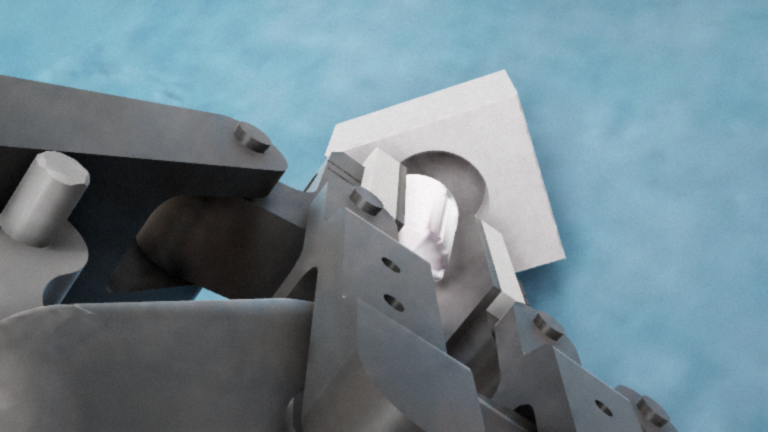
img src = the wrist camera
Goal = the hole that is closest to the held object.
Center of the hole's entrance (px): (434, 202)
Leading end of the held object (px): (415, 212)
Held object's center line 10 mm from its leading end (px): (409, 238)
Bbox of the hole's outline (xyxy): [380, 150, 489, 253]
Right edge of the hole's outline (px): (489, 201)
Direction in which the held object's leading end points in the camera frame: [0.13, -0.48, 0.87]
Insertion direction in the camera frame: [0.03, -0.34, 0.94]
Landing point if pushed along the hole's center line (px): (415, 204)

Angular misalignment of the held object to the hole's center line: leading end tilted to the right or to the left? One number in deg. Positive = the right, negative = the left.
6.0

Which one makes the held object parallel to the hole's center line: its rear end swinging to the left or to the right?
Right

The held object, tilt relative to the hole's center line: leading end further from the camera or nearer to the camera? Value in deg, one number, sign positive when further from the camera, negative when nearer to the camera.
-8.7
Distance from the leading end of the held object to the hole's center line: 4 mm
